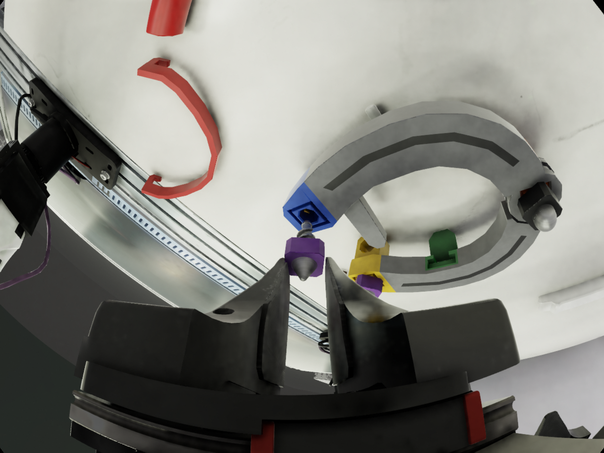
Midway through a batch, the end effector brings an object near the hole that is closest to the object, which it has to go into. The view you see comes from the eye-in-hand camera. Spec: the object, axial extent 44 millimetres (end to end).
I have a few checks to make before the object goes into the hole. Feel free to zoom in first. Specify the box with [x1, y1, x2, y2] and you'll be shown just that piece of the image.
[260, 180, 360, 280]
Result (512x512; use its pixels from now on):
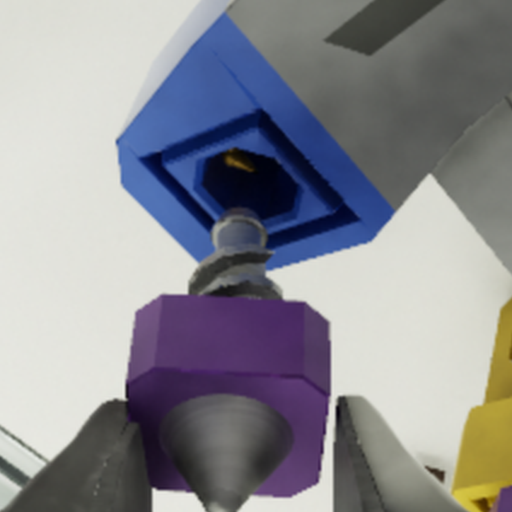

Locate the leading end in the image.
(240, 221)

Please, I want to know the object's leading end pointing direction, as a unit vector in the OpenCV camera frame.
[0.06, -0.68, 0.73]

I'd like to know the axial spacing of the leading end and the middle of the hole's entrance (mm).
2 mm

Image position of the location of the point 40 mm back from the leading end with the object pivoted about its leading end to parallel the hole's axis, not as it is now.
(142, 494)

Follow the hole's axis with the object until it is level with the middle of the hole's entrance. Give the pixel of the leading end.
(244, 209)

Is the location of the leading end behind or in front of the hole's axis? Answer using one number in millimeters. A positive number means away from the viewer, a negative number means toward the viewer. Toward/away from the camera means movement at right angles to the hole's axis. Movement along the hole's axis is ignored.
+4

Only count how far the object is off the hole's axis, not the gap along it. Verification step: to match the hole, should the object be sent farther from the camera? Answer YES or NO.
NO

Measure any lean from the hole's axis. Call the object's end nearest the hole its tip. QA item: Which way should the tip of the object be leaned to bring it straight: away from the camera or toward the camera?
The tip should be leaned 9° toward the camera.

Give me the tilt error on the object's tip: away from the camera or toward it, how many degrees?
Away from the camera, 9°

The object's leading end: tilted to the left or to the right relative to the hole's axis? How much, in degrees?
Left, 11°

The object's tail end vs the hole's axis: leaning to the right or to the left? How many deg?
Right, 11°

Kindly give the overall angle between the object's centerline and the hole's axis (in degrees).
14°
